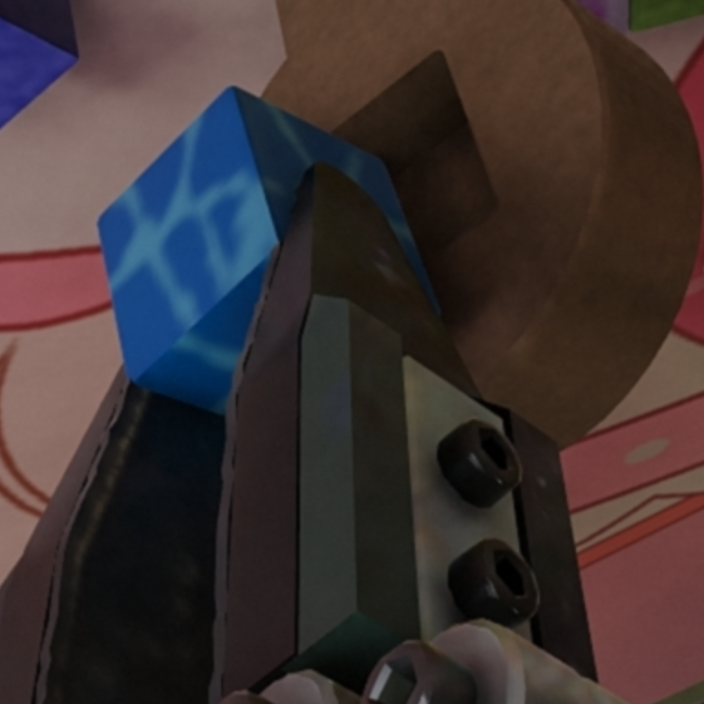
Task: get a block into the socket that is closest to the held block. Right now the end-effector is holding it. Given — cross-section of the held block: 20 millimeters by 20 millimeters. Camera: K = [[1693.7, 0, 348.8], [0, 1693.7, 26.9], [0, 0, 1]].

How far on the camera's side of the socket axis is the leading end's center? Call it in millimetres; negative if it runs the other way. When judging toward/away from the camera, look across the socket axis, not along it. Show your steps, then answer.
Leading end at [342, 300], socket at [389, 182]
Gap along the axis ≈ 8.2 mm
Pushed straight in, it lands at [398, 326]
Its miss has a component of 72.1 px nearer to the camera
Scale that way ≈ 7.12 px/mm
Offset = 72.1 / 7.12 = 10.1 mm
Final answer: 10.1
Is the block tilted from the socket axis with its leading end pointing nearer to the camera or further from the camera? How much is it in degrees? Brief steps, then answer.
Leading end at [342, 300]
20 mm back along its center line: [178, 230]
If it were straight, that would be at [189, 228]
The difference has a component of 9.0 px further from the camera
At about 7.16 px/mm, that's 9.0 / 7.16 = 1.3 mm
Its rear end leans asin(1.3 / 20) = 4° that way, so its leading end points nearer to the camera
Final answer: Nearer, 4 degrees
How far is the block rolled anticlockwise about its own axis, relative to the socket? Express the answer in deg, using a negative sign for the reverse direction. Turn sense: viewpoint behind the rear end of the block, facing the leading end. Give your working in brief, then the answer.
Across its leading end, its midline runs from [272, 363] to [415, 234]
Matched to the socket, that would run from [271, 357] to [417, 240]
So it's rolled about 4° anticlockwise
Final answer: 4
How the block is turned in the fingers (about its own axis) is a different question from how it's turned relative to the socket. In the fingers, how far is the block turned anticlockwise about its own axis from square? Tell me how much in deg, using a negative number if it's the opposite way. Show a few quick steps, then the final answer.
Across its leading end, its midline runs from [272, 363] to [415, 234]
Square in the fingers, that would run from [272, 361] to [416, 236]
So it's rolled about 2° anticlockwise
Final answer: 2
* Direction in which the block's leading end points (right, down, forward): [0.70, 0.40, 0.59]
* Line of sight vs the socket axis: 47 degrees
